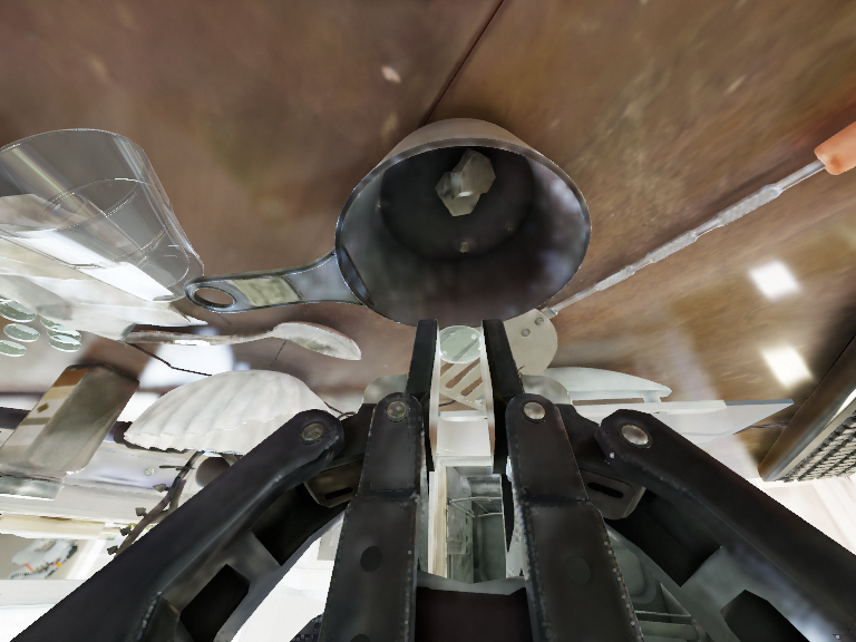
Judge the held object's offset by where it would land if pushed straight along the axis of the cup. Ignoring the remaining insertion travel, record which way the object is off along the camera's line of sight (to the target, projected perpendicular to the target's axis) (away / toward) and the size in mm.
Away, 15.9 mm
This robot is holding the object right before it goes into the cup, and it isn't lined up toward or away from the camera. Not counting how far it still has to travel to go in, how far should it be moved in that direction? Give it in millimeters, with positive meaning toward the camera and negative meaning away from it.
+15.9 mm
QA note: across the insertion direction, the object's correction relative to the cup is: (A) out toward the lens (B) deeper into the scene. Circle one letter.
A
